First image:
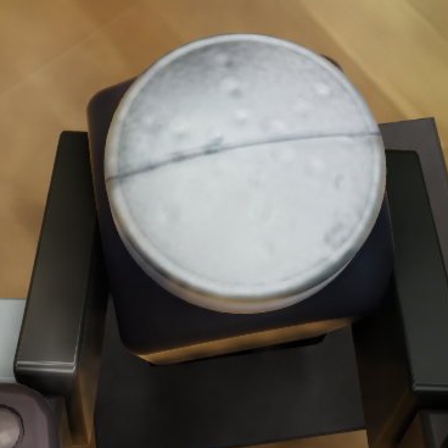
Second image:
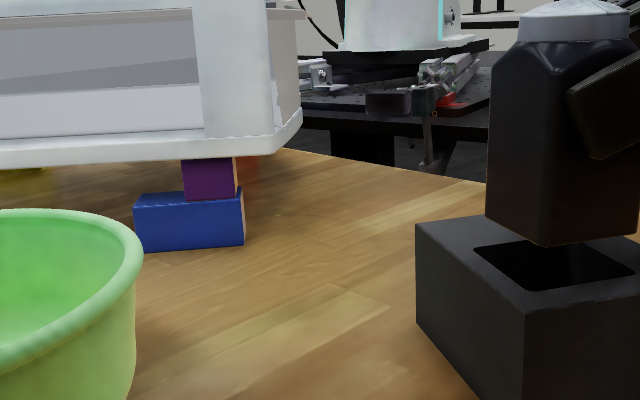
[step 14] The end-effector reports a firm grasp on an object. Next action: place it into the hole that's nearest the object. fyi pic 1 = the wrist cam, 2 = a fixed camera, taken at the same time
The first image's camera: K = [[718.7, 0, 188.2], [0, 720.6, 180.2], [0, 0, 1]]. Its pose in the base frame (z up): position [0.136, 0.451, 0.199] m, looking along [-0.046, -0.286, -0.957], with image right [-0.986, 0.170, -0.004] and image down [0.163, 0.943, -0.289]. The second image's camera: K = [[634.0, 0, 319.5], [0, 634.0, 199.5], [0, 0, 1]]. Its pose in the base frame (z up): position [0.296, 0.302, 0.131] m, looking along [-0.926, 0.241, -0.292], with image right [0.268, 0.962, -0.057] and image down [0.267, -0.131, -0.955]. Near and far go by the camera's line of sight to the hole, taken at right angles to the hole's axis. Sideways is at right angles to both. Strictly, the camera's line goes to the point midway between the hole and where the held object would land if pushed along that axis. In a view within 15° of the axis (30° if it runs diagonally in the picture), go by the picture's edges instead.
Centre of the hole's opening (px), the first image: (222, 263)
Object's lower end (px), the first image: (222, 260)
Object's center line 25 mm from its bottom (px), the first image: (231, 235)
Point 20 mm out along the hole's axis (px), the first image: (226, 244)
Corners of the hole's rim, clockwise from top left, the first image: (122, 189), (296, 167), (329, 342), (142, 368)
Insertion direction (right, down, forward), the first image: [0.00, 0.29, 0.96]
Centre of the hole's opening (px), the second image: (549, 260)
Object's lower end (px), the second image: (556, 224)
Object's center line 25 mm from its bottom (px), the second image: (561, 150)
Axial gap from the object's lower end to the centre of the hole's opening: 13 mm
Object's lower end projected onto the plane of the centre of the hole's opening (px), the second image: (554, 260)
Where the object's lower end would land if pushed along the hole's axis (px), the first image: (219, 271)
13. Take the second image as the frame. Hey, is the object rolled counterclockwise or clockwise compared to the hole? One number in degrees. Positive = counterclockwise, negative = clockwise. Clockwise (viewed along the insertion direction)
3
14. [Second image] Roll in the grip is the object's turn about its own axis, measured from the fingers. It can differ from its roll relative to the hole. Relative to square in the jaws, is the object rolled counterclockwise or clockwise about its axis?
Counterclockwise
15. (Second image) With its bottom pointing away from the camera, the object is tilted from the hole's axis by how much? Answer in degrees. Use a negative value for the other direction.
-1
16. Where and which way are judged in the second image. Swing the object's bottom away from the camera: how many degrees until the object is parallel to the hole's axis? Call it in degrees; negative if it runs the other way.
1
